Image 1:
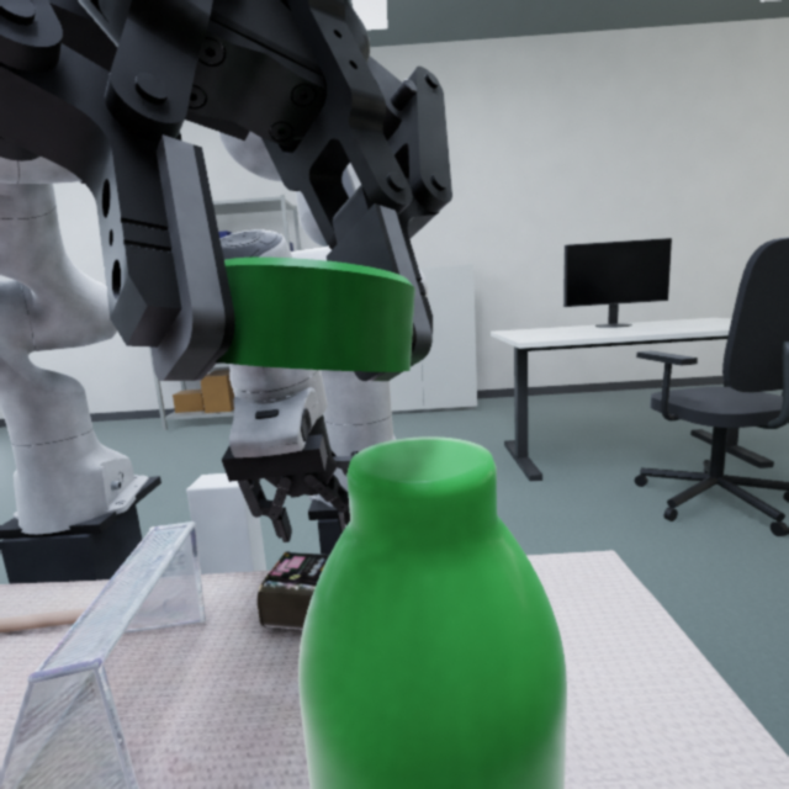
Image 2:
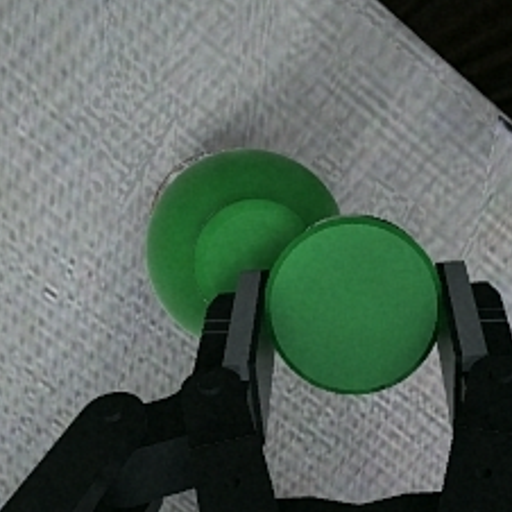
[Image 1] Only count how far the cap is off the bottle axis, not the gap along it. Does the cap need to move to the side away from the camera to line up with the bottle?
Yes

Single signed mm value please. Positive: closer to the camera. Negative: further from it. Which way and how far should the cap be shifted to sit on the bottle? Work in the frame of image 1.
-7

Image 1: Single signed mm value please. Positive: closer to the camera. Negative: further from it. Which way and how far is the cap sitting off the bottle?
7

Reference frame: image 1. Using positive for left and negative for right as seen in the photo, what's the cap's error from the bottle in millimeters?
+22 mm

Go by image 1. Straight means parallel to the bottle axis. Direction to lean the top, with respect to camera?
Toward the camera.

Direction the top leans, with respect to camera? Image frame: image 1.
Away from the camera.

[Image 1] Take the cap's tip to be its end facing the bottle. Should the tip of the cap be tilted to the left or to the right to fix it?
The tip should be tilted to the right.

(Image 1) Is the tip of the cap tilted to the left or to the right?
The tip is tilted to the left.

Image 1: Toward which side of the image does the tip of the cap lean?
Left
